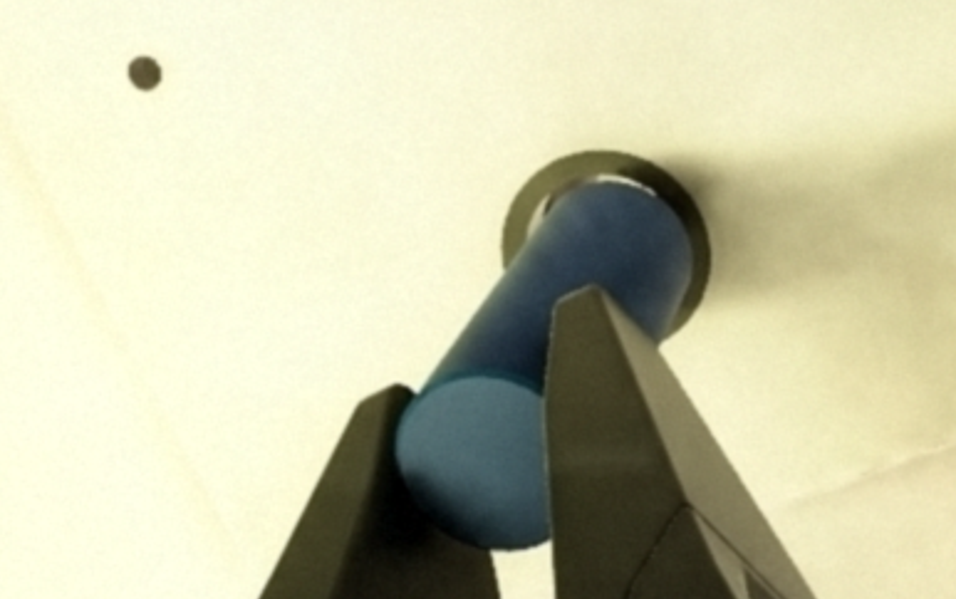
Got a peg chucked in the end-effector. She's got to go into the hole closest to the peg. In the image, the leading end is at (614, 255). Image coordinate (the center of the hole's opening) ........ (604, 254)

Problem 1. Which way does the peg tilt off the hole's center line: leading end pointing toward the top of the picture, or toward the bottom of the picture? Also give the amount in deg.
Up, 4 deg
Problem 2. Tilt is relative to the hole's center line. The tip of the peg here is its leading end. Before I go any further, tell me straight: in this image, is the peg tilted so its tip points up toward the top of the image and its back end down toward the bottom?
Yes
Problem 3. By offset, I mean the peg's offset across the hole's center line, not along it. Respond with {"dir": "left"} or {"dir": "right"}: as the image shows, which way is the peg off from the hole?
{"dir": "right"}
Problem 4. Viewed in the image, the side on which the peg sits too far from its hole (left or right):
Right
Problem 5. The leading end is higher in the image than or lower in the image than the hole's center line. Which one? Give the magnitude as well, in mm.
Higher, 2 mm
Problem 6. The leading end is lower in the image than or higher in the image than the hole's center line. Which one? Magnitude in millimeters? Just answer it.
Higher, 2 mm
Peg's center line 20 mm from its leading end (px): (571, 328)
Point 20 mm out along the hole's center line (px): (564, 312)
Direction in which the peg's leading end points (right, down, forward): [0.23, -0.38, 0.89]
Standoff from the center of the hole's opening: 6 mm
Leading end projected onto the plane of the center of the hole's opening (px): (625, 239)
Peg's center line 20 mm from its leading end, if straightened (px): (574, 315)
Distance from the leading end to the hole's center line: 3 mm
